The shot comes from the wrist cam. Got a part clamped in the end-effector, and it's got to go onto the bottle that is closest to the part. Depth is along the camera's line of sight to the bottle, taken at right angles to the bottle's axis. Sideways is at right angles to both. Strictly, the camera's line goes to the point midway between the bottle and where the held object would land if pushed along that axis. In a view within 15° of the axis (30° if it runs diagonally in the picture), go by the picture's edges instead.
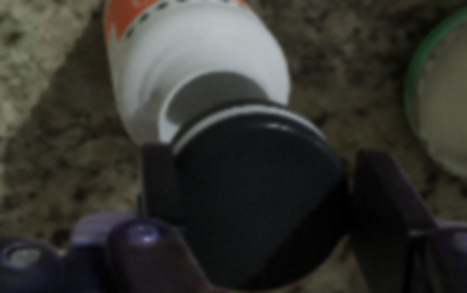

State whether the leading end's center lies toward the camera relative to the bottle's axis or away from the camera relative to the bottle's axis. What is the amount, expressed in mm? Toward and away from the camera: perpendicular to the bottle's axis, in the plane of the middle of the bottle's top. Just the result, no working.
Away, 1.9 mm
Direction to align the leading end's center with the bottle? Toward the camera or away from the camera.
Toward
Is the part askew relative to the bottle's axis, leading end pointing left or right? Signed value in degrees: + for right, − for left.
1
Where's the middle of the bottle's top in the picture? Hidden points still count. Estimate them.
(219, 123)
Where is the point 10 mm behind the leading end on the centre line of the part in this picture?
(254, 201)
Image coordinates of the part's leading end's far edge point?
(279, 254)
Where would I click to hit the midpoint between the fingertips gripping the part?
(254, 186)
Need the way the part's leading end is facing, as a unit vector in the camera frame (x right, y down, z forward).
[-0.03, -0.23, 0.97]
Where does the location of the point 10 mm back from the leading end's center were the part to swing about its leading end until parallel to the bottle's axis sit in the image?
(255, 204)
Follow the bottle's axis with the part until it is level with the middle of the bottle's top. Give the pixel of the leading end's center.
(221, 130)
